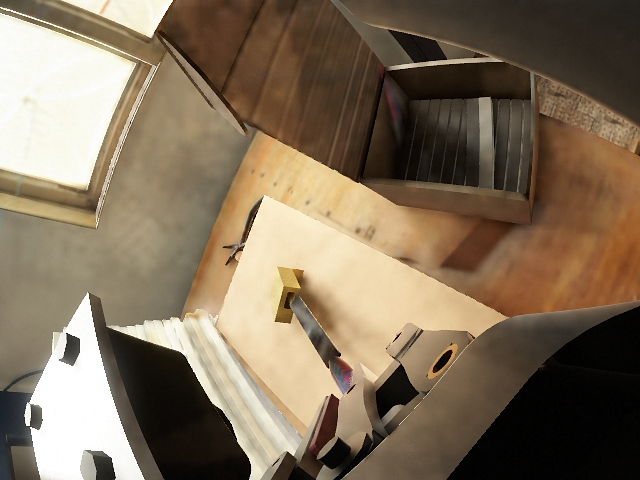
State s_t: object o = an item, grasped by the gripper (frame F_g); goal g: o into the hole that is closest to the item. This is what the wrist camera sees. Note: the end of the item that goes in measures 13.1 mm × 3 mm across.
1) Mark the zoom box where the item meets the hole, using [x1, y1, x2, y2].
[240, 260, 340, 360]
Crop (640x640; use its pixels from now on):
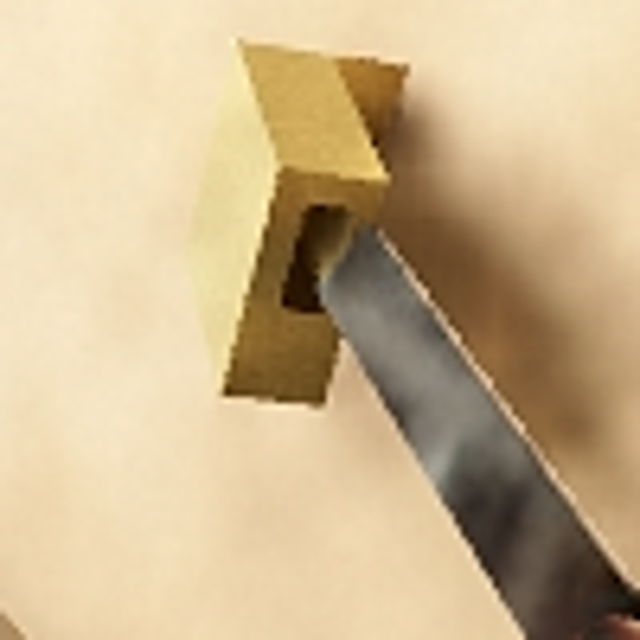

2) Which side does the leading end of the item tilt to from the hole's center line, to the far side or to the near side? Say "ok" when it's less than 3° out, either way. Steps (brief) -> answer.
If it were straight, the item would be seen about 31° from end-on
It's seen about 27° from end-on
Its tail end leans 31 - 27 = 4° to the near side, so its leading end points to the far side
So: Far side

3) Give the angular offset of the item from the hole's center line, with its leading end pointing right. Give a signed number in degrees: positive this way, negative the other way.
-5

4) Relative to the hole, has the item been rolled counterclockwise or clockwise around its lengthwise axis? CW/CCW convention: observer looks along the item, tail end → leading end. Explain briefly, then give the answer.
Across its leading end, its midline runs from [320, 294] to [375, 223]
Matched to the hole, that would run from [338, 300] to [357, 217]
So it's rolled about 25° clockwise
So: Clockwise

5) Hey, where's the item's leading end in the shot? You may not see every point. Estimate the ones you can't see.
[347, 259]

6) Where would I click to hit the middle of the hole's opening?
[317, 260]

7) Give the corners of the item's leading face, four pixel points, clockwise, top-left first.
[367, 218], [383, 228], [328, 299], [312, 289]

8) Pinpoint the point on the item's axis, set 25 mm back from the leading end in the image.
[395, 332]

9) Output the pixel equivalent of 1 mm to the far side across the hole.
6.0

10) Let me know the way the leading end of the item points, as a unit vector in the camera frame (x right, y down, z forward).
[-0.32, -0.21, 0.92]

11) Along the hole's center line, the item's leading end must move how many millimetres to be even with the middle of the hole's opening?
0.9 mm

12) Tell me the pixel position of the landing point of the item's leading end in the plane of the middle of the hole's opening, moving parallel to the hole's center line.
[346, 256]
